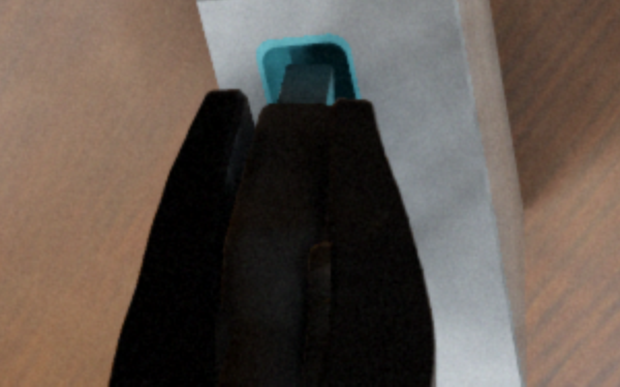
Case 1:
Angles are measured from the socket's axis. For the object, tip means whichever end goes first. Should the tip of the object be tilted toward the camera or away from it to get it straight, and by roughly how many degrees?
Toward the camera, 11.2°

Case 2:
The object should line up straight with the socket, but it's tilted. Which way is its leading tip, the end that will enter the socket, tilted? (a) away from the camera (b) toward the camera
a

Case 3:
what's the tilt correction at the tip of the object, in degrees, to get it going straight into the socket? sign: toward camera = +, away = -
+11.2°

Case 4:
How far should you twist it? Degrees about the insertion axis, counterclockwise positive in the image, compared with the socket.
+8.6

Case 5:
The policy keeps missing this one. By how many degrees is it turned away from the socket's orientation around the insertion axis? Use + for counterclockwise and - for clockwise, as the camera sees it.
-8.6°

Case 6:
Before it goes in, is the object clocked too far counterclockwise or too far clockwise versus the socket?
clockwise
